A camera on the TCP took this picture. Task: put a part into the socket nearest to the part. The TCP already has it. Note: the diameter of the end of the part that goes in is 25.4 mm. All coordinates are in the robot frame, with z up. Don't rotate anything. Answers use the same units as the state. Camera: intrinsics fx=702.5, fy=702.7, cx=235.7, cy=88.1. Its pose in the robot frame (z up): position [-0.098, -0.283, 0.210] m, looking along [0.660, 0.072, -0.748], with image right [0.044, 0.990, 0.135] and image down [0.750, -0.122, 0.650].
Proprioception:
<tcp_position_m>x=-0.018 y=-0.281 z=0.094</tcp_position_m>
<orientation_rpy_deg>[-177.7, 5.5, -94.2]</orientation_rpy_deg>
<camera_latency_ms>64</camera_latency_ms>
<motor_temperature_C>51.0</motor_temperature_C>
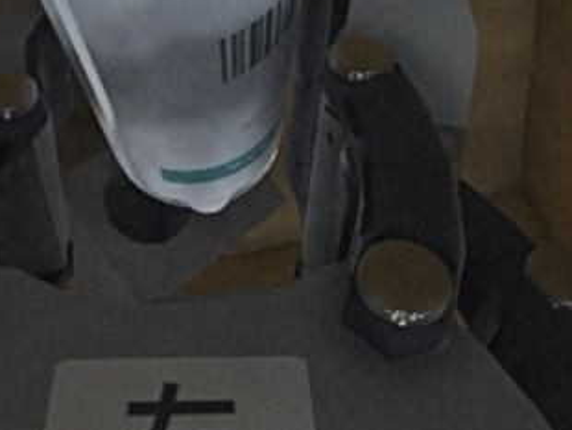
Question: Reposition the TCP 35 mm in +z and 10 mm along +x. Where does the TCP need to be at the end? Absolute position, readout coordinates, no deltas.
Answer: x=-0.008 y=-0.281 z=0.129
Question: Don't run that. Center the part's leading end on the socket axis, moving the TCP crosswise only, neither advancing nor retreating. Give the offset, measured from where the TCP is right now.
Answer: x=-0.005 y=-0.015 z=0.003
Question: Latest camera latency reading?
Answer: 64 ms
